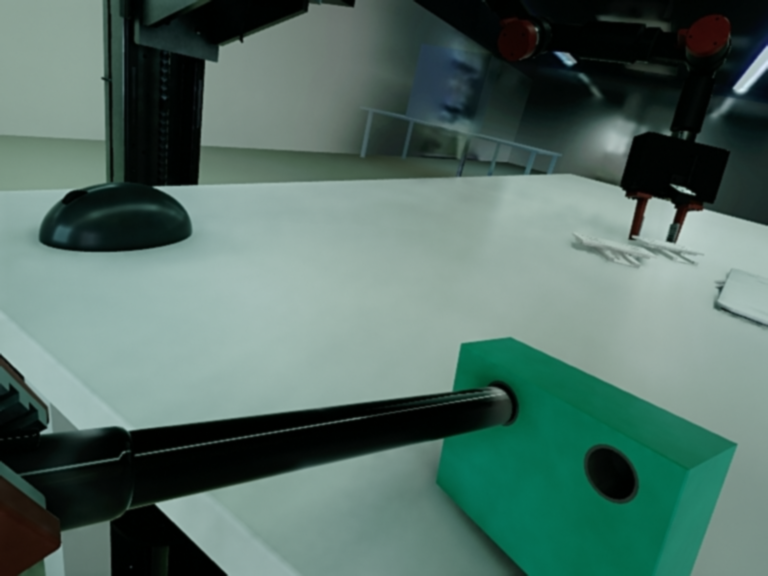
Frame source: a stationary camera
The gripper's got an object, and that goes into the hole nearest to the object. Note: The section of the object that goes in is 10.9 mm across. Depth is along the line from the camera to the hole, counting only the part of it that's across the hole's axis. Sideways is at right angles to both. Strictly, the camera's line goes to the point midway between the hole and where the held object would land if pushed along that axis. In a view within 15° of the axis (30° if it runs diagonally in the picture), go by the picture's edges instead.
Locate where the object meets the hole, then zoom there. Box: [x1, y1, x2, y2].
[360, 300, 560, 500]
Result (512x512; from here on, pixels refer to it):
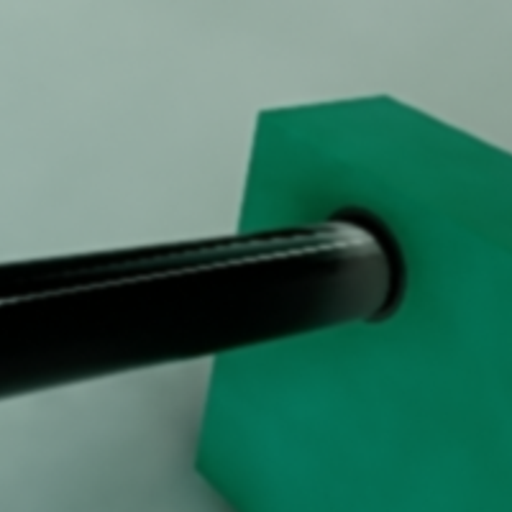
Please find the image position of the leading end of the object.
(354, 269)
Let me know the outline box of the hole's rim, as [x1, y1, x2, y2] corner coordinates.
[324, 214, 399, 314]
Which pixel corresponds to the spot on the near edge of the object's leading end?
(394, 260)
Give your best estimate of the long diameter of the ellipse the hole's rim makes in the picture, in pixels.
103 px
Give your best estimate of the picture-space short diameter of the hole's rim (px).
71 px
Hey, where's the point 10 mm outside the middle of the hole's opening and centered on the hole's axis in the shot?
(300, 278)
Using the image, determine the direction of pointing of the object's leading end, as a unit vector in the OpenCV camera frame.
[0.74, 0.08, 0.66]
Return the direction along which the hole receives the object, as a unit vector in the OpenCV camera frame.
[0.84, -0.03, 0.54]
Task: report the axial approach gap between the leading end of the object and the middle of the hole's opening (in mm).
6 mm
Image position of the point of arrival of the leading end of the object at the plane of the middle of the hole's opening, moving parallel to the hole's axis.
(392, 260)
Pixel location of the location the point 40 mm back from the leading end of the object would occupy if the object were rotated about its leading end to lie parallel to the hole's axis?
(57, 342)
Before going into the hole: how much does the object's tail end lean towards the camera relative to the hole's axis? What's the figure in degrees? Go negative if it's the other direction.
10.4
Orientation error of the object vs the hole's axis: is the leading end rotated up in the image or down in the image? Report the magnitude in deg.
down, 2.2°
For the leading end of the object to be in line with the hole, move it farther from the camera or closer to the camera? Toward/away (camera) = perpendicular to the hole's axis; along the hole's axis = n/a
farther
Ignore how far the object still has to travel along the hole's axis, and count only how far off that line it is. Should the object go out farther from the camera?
Yes
